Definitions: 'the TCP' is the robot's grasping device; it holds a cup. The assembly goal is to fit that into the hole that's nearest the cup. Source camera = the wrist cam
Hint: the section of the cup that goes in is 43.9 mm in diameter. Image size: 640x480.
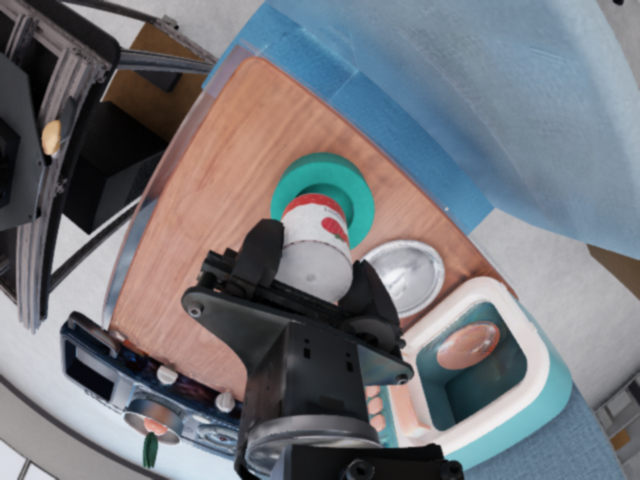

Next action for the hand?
Swing the cup's back end 4 deg toward the viewer, pivoting on its leading end. Shift the cup 6.2 mm to the right. Then guide it straight in.
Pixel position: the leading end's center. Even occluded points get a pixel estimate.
(313, 222)
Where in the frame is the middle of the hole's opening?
(322, 213)
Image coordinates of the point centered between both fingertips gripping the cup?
(312, 258)
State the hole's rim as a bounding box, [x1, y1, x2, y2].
[291, 183, 354, 241]
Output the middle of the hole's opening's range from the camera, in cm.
21.9 cm
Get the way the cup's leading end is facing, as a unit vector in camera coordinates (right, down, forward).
[0.01, -0.53, 0.85]
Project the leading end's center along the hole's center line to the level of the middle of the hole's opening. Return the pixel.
(314, 212)
